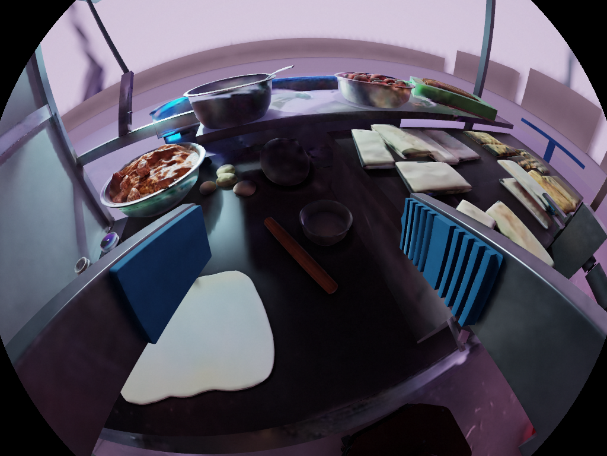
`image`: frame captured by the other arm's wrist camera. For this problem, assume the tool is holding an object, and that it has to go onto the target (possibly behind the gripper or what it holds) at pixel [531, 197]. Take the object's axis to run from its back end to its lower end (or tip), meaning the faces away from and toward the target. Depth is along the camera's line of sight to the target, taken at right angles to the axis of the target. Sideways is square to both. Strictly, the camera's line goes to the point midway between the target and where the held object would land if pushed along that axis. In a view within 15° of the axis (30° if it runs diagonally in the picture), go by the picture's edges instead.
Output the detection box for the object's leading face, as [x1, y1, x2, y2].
[499, 163, 552, 211]
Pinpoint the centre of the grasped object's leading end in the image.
(527, 184)
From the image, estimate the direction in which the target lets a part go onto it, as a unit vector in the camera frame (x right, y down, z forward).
[0.03, 0.68, 0.73]
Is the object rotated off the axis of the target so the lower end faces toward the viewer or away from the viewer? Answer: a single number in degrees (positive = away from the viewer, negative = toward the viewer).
-1
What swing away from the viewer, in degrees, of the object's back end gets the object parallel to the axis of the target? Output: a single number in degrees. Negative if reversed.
-1
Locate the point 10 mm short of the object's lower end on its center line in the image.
(528, 181)
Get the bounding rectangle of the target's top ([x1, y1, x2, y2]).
[507, 180, 553, 219]
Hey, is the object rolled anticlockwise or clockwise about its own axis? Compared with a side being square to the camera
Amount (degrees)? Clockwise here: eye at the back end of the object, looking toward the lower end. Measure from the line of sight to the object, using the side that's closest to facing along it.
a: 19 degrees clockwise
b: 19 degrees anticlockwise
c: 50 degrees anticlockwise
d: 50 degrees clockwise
a
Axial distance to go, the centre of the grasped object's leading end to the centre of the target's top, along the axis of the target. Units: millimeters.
Unclear at this size: about 5 to 70 mm. A closer look would settle it.
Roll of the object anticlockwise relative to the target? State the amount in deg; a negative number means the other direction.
-6
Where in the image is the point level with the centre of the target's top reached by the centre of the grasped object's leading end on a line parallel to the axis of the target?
(522, 192)
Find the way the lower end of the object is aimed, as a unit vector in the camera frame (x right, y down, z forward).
[0.01, 0.68, 0.73]
